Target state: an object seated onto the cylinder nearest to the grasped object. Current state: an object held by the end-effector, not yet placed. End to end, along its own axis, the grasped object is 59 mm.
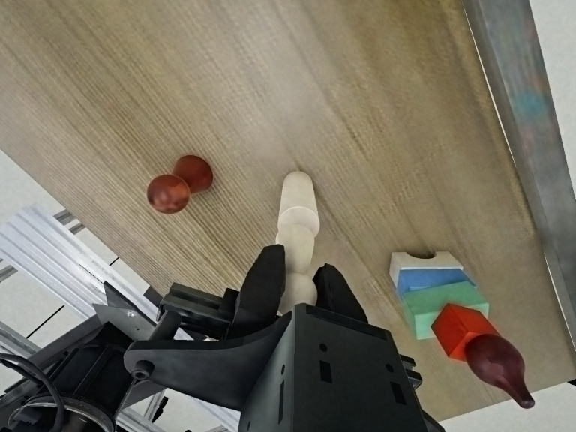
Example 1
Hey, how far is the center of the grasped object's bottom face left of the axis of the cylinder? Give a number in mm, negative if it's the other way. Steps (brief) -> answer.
Leading end at [295, 240], cylinder at [298, 226]
Gap along the axis ≈ 19.0 mm
Pushed straight on, it lands at [295, 226]
Its miss has a component of 3.6 px left
Scale that way ≈ 1.45 px/mm
Offset = 3.6 / 1.45 = 2.5 mm
So: 2.5
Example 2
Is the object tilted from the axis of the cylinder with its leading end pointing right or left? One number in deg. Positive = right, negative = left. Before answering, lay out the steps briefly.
Leading end at [295, 240]
50 mm back along its center line: [294, 296]
If it were straight, that would be at [294, 295]
The difference has a component of 0.0 px right
At about 2.2 px/mm, that's 0.0 / 2.2 = 0.0 mm
Its rear end leans asin(0.0 / 50) = 0° that way
So: 0
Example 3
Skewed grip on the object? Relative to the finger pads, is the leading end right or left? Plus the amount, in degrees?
0°
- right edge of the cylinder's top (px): [319, 226]
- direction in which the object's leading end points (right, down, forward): [0.03, -0.43, 0.90]
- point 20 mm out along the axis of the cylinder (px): [299, 241]
